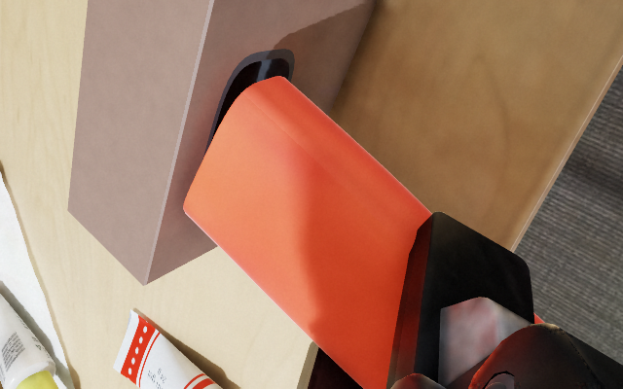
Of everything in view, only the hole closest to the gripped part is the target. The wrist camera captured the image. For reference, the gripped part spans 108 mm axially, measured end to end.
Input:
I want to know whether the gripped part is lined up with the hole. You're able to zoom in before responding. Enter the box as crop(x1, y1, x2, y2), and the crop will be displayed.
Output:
crop(0, 0, 380, 380)
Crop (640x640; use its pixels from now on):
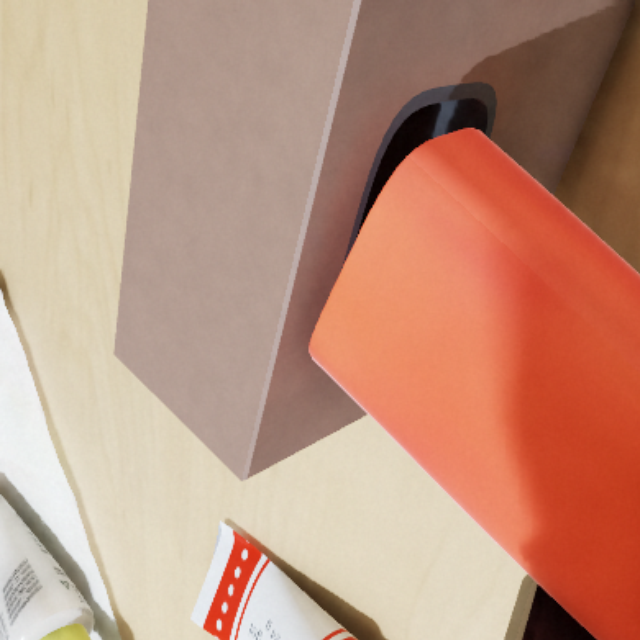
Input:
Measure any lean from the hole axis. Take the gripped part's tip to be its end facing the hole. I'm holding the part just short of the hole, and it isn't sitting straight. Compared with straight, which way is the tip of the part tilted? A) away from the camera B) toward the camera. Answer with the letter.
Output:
B
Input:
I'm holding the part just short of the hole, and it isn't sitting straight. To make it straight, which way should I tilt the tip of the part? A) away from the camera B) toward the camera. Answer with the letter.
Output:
A
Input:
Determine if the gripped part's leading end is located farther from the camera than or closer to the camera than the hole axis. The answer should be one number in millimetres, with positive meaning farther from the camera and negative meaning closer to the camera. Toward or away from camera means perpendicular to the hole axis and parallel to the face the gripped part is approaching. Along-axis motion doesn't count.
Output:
-8
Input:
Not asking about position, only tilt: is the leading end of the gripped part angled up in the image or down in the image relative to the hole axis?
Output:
Up
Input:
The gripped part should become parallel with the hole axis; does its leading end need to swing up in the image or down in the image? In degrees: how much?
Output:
Down, 5 degrees
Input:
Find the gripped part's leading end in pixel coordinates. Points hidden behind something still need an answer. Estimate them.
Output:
(389, 247)
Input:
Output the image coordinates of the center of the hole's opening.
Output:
(409, 232)
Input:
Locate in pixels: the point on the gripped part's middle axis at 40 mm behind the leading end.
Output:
(603, 450)
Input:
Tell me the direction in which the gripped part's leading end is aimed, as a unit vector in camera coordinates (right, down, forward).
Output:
[-0.72, -0.67, 0.17]
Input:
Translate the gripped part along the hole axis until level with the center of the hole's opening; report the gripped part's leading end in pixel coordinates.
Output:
(371, 233)
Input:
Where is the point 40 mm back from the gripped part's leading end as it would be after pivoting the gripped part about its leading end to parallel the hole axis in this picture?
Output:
(617, 426)
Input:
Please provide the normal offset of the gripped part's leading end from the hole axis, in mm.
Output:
9 mm
